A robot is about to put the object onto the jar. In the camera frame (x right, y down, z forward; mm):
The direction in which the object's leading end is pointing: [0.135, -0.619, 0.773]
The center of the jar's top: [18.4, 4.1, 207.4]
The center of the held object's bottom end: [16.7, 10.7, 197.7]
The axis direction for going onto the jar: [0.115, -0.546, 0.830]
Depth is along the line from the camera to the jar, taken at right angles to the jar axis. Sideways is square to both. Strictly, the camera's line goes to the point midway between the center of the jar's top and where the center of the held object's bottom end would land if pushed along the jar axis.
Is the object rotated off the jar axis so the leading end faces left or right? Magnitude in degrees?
right, 1°
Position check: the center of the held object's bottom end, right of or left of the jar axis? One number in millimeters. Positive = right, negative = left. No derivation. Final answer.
0
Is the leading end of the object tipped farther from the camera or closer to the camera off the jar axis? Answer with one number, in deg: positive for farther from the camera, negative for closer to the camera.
-5
